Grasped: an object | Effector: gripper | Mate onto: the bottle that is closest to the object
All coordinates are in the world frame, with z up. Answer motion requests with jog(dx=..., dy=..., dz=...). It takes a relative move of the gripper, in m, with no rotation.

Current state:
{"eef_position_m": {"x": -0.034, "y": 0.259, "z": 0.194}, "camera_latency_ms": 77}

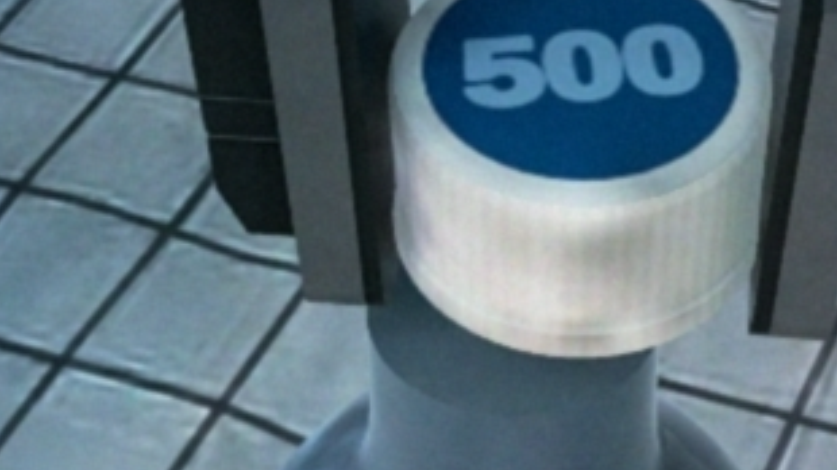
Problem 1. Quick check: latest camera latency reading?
77 ms
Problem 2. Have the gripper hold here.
jog(dx=0.000, dy=0.000, dz=0.000)
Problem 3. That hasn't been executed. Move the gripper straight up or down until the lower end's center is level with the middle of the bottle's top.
jog(dx=0.000, dy=0.000, dz=-0.006)
